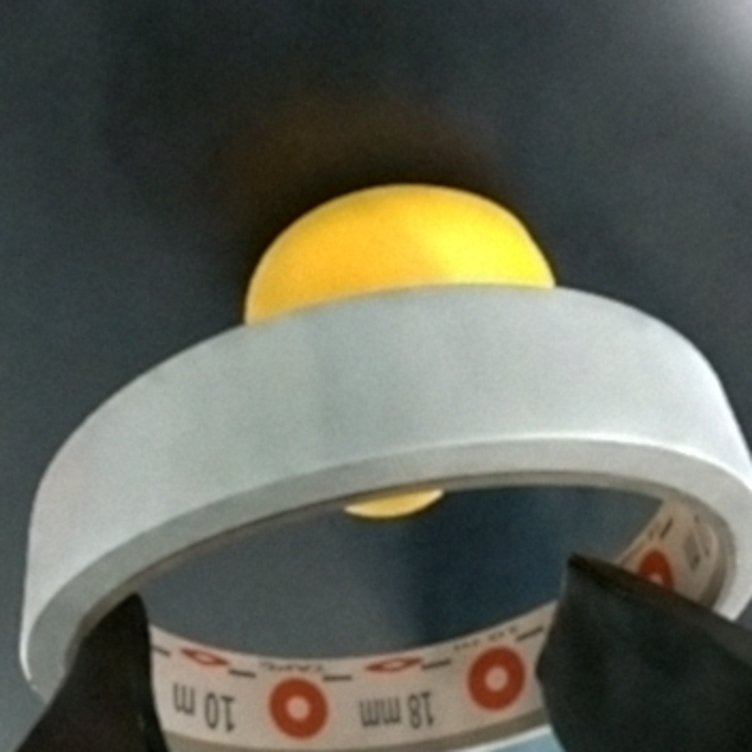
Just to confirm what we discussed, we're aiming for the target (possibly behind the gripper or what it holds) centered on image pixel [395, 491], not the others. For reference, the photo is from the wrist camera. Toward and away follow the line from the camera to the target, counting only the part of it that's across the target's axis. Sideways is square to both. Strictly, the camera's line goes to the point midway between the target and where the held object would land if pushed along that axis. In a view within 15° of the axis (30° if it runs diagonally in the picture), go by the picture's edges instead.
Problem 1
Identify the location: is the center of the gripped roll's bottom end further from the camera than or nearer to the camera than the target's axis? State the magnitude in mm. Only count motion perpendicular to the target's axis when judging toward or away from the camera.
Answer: Nearer, 2.5 mm

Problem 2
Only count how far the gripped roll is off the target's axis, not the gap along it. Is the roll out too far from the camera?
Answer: No

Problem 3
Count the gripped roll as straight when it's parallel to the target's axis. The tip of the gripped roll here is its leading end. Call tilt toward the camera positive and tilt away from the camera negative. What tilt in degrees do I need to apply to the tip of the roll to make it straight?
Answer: -3°

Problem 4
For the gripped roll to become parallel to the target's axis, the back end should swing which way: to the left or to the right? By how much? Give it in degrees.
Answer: Right, 3 degrees

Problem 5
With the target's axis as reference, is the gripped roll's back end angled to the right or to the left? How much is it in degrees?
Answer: Left, 3 degrees

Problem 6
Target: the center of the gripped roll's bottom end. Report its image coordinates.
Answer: (387, 533)

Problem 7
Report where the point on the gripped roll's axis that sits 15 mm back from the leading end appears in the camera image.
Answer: (403, 642)

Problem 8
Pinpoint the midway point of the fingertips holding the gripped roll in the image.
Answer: (360, 631)

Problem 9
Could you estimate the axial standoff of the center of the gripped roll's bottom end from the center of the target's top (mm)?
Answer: 7.7 mm

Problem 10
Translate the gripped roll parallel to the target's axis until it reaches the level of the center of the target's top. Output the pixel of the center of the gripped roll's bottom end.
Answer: (377, 485)

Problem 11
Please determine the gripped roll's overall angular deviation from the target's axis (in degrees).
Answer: 4 degrees
